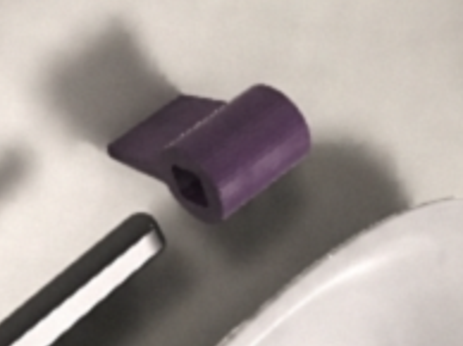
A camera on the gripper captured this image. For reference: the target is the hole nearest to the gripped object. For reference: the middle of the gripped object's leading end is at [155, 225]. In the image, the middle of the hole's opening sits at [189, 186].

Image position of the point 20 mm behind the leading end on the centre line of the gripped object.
[94, 276]
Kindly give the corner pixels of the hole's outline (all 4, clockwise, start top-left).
[169, 163], [198, 174], [210, 210], [181, 197]
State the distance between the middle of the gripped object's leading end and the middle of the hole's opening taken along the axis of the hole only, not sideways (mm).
11.3
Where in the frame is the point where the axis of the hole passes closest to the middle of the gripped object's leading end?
[154, 212]
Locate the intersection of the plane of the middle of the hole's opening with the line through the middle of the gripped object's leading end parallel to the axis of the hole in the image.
[190, 199]
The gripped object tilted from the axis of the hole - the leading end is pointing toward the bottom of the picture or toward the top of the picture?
up
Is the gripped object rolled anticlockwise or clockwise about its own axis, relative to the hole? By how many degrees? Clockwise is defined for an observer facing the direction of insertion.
Hard to tell from this view: probably between 8° clockwise and 20° anticlockwise. I'd look again from closer, or from another side.
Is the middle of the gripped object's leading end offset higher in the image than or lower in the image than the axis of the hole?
lower
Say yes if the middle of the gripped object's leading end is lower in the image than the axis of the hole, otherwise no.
yes
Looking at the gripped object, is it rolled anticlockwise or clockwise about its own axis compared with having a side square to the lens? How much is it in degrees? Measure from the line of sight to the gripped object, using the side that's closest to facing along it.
Unclear from this view: probably between 40° clockwise and 12° clockwise. A closer look or another angle would help.
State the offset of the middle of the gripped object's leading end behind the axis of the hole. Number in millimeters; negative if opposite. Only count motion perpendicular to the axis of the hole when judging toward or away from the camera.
4.2
